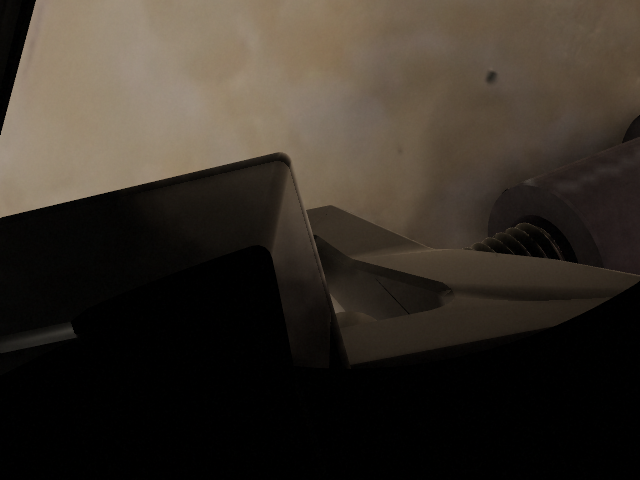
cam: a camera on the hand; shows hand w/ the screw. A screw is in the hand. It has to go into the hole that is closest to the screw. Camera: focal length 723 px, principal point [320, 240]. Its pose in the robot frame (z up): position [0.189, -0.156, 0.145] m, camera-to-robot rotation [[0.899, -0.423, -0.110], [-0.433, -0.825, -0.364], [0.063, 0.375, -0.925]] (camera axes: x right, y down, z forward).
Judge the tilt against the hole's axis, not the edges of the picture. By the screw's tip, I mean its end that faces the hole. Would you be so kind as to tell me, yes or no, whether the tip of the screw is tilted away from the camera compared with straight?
No

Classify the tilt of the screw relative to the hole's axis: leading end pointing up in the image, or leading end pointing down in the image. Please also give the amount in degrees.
0 degrees

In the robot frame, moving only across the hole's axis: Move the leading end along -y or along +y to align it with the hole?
-y

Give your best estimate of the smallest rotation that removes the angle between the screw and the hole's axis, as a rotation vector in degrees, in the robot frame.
[0, 12, -7]

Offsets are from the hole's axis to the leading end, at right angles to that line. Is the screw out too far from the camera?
No

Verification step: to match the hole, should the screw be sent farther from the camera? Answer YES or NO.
YES

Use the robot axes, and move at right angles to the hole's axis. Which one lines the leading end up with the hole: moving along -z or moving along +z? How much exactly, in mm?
-z, 8.0 mm

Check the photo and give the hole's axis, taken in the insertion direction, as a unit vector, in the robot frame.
[0.87, -0.25, -0.42]

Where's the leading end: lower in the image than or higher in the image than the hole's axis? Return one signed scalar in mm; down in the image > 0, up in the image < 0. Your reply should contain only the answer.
-0.2

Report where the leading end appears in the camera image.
[548, 258]

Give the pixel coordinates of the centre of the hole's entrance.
[541, 262]

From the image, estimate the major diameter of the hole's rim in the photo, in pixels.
102 px

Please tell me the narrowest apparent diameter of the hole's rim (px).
63 px

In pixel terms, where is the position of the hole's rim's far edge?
[514, 274]

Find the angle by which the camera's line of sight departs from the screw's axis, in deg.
66 degrees

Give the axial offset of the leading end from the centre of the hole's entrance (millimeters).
6.9 mm
